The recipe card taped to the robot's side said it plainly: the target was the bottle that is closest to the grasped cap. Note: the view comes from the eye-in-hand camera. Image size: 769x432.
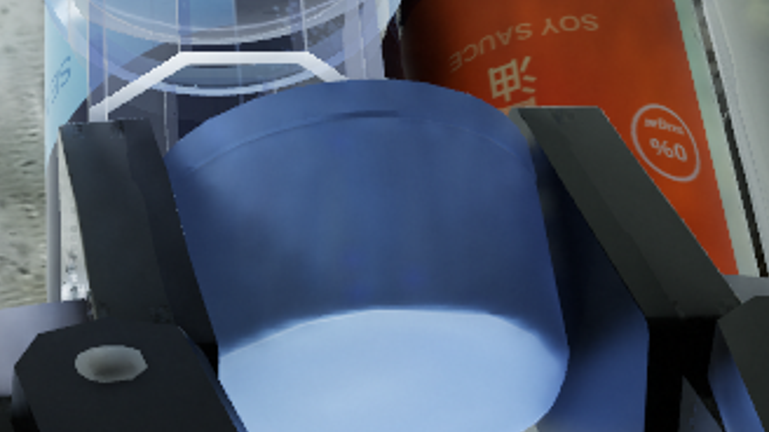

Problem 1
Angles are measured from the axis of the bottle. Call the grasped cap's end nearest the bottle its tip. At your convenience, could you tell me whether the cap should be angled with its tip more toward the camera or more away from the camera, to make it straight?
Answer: Away
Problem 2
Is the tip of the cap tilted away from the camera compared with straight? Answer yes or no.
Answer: no
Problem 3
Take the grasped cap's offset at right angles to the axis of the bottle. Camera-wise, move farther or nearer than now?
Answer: Nearer
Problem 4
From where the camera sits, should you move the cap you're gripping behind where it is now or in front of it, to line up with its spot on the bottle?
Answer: In front
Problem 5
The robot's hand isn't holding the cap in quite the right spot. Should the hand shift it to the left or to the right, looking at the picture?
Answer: It should shift it to the left.
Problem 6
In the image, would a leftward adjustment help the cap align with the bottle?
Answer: Yes
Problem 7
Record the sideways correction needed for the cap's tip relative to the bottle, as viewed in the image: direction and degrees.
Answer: Right, 2.3°
